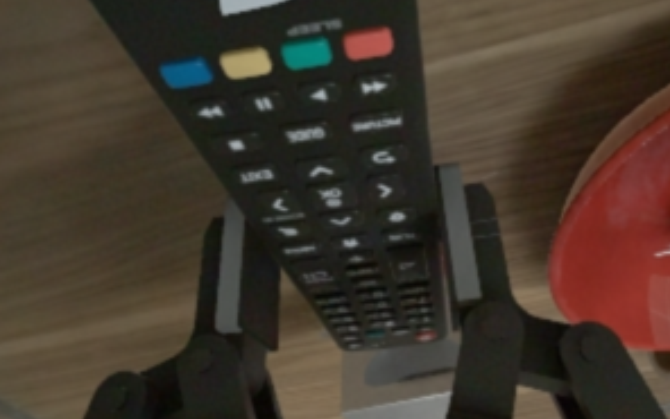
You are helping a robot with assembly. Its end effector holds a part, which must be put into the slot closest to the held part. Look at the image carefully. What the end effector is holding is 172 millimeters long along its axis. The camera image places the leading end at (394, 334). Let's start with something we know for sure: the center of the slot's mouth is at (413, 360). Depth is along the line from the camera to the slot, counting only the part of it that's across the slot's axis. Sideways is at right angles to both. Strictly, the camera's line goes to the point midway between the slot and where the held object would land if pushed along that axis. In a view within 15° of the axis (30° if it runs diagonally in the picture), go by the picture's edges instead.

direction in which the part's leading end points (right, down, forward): [0.13, 0.50, 0.86]
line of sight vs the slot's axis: 34.4°
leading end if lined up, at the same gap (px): (398, 333)
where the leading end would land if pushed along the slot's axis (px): (409, 361)
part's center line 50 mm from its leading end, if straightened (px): (349, 255)
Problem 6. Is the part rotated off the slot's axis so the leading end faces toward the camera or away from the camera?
away
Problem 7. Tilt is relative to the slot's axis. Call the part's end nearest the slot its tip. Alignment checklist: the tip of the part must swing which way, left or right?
right
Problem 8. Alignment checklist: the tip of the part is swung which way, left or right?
left
